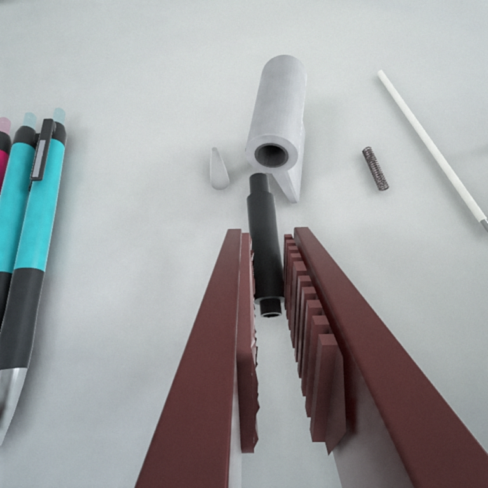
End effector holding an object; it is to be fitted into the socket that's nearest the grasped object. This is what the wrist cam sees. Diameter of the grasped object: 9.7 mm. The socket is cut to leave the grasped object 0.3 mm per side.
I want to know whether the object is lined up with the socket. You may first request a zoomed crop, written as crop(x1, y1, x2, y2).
crop(190, 110, 350, 270)
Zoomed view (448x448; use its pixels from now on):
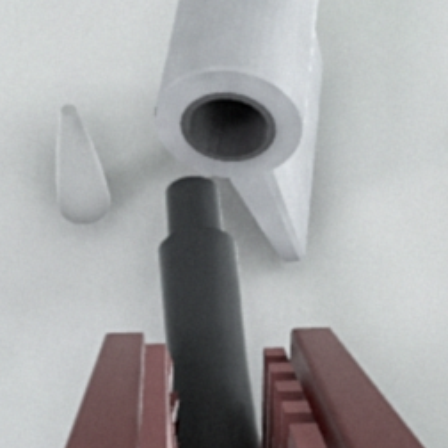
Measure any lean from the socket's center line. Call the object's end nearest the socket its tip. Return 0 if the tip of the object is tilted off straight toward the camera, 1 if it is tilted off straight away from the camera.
1
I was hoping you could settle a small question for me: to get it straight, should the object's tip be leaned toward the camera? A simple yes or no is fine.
Yes
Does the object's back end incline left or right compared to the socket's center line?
right
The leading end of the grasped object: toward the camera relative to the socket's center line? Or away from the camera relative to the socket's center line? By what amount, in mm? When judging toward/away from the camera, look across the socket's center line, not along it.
away, 3.4 mm
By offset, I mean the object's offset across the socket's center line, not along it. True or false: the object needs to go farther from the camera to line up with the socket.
False
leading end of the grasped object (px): (191, 194)
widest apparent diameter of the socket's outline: 82 px
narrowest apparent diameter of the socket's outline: 59 px
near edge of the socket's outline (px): (233, 98)
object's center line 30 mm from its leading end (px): (211, 408)
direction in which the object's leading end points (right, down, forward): [-0.05, -0.89, 0.46]
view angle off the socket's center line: 47 deg
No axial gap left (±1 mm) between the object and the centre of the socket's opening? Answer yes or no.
no
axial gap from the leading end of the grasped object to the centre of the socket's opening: 8.4 mm
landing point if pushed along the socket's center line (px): (200, 143)
